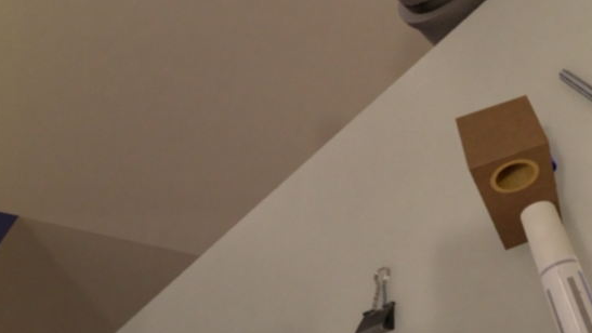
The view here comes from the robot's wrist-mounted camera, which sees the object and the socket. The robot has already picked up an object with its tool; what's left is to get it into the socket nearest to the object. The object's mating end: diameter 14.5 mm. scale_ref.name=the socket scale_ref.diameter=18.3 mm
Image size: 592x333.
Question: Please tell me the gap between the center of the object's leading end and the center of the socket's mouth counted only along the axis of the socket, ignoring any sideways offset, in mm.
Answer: 23

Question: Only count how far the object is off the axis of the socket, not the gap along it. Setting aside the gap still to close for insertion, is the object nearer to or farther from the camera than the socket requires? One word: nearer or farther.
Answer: nearer

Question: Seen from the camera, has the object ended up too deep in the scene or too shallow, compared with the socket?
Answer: Too shallow

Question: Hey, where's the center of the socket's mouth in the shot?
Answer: (515, 176)

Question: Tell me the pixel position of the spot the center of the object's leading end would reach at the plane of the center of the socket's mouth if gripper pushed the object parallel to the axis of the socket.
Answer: (520, 169)

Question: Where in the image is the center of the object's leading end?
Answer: (537, 211)

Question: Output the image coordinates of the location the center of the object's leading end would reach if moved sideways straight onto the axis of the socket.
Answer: (530, 218)

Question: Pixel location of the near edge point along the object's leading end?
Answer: (533, 202)

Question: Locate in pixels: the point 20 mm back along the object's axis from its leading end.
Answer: (554, 255)

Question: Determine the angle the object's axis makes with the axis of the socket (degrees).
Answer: 1
